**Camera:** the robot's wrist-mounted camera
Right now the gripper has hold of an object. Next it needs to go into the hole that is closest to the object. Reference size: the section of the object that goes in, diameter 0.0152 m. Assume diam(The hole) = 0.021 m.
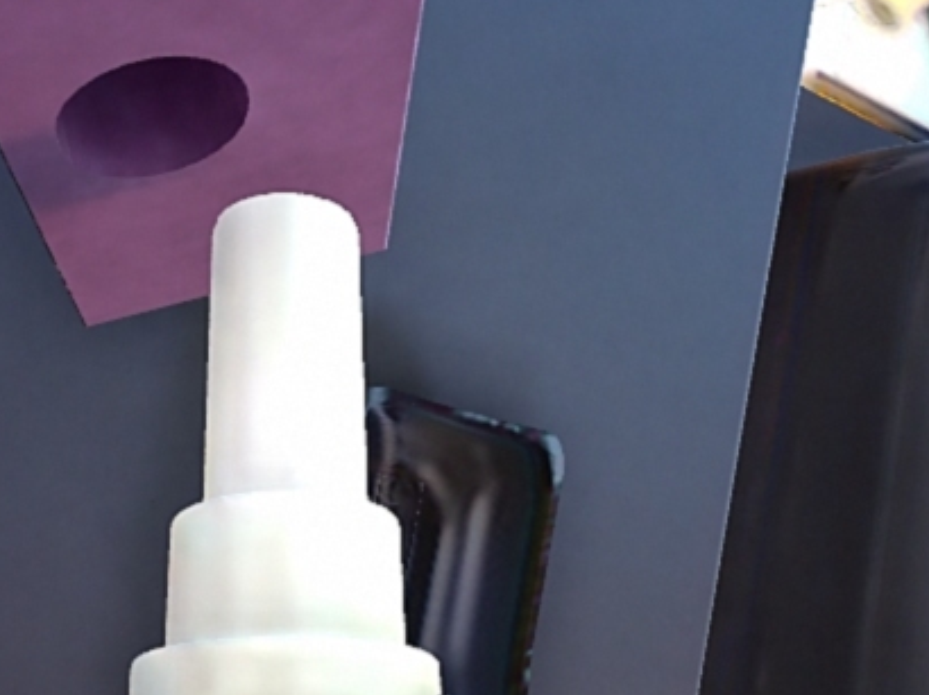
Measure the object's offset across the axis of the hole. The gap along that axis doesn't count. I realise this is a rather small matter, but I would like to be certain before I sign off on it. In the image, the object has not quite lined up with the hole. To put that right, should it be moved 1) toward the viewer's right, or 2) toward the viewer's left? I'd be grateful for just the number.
2
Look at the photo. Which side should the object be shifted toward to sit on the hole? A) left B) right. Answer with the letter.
A
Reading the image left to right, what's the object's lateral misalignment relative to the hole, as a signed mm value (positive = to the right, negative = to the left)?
+10 mm
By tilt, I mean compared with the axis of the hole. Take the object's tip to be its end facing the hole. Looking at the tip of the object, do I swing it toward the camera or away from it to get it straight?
Toward
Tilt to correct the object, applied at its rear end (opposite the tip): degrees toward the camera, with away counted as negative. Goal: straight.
-4°
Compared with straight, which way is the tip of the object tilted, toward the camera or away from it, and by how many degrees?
Away from the camera, 4°
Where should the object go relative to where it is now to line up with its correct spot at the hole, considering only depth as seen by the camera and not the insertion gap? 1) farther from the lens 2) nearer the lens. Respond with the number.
2
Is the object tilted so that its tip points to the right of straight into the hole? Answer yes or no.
yes
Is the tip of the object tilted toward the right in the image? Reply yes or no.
yes
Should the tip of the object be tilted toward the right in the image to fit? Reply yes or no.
no
